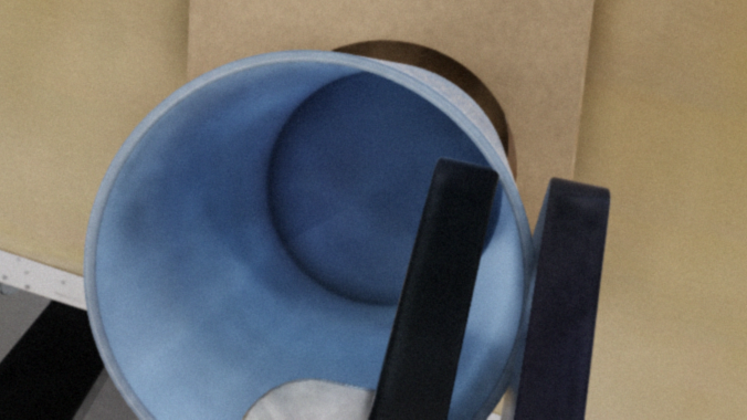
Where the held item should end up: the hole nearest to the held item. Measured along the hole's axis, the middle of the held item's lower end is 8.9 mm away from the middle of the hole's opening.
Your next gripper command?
Swing the held item's tail end 7 degrees right and 8 degrees to the far side, pivoting on its leading end. Then slide it straight in.

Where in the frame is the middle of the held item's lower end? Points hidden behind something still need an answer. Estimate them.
[385, 186]

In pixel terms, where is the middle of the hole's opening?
[384, 170]

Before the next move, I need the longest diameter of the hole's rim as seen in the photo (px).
266 px

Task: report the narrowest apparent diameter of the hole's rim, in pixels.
253 px

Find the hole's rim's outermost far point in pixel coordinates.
[374, 294]

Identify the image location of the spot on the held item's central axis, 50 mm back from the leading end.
[331, 248]

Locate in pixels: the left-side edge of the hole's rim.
[251, 159]

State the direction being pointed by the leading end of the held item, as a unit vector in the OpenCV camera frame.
[0.06, -0.07, 1.00]

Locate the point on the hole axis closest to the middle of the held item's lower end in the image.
[383, 185]
